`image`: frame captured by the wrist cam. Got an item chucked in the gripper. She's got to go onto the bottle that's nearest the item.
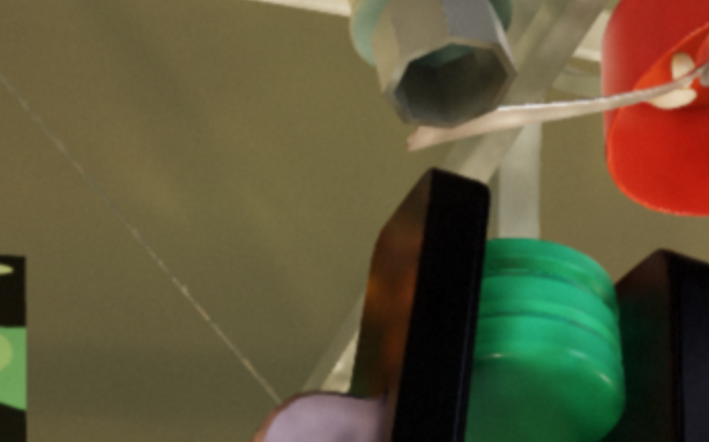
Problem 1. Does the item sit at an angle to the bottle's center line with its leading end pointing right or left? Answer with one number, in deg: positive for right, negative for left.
13
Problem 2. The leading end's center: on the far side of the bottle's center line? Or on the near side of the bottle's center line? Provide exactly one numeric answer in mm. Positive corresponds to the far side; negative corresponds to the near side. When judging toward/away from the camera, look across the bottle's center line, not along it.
0
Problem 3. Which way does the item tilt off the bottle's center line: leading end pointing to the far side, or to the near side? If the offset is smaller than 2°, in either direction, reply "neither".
Far side
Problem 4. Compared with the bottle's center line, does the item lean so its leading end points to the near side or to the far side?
Far side
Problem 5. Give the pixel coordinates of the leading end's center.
(513, 298)
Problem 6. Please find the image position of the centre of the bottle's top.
(450, 85)
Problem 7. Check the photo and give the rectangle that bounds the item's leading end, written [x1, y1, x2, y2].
[410, 235, 615, 354]
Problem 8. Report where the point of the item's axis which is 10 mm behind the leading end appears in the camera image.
(514, 370)
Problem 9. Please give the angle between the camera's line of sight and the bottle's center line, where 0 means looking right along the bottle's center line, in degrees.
49
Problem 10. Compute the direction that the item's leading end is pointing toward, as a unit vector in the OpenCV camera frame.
[0.02, -0.68, 0.73]
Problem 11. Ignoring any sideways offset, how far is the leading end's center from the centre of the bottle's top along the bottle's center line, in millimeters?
37 mm
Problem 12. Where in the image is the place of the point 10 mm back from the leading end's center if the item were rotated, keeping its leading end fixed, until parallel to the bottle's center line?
(533, 371)
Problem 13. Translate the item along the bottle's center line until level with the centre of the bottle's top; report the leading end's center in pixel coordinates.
(452, 84)
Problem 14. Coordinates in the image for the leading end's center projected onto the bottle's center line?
(510, 298)
